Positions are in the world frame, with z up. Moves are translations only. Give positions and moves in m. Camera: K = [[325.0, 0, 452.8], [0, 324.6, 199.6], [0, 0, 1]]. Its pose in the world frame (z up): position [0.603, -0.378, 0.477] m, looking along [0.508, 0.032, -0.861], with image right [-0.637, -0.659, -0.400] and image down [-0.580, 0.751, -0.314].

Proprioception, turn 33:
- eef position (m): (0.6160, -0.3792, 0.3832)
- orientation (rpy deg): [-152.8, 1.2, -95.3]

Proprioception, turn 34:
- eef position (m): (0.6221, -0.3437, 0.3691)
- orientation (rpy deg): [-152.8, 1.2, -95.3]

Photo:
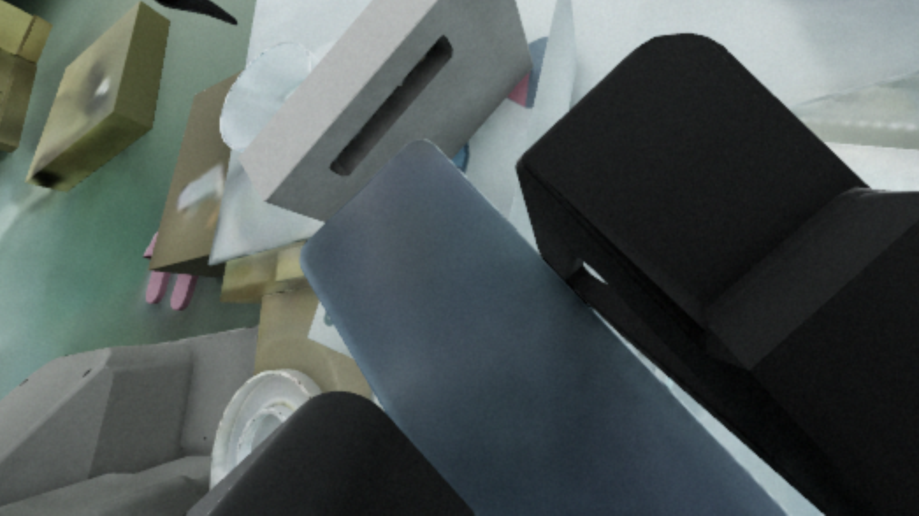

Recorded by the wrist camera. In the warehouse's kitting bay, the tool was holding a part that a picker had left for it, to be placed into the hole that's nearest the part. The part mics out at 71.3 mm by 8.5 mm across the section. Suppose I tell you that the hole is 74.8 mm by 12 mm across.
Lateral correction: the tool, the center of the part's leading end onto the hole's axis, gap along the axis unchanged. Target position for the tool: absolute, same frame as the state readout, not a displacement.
(0.6220, -0.3788, 0.3665)

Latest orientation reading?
[-152.8, 1.2, -95.3]

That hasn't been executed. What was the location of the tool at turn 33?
(0.6160, -0.3792, 0.3832)
